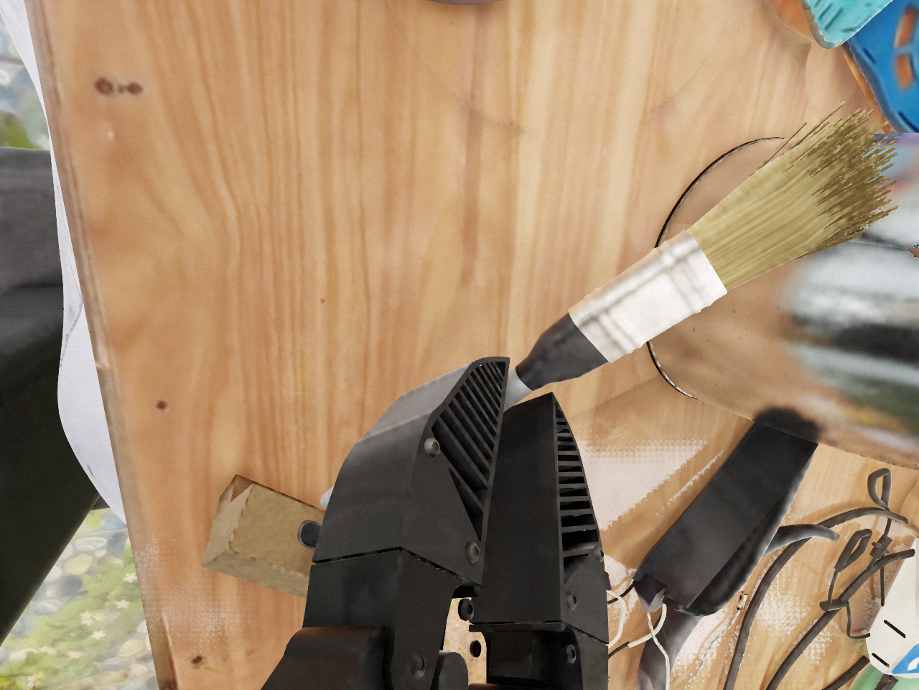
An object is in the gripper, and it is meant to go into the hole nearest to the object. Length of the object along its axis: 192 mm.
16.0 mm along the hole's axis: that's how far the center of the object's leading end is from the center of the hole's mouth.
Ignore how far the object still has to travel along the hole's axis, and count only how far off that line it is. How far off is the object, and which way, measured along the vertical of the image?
8.2 mm toward the top

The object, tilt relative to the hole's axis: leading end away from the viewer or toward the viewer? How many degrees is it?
toward, 6°

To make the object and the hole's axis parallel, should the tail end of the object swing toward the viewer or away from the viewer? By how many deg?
toward, 6°

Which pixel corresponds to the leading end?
(330, 503)

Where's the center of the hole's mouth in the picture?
(317, 536)

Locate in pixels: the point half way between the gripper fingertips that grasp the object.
(496, 391)

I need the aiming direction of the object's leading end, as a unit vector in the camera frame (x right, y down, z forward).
[-0.74, 0.54, 0.39]

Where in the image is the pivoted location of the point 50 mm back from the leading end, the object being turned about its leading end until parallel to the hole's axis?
(412, 449)

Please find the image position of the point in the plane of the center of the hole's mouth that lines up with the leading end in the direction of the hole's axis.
(308, 517)
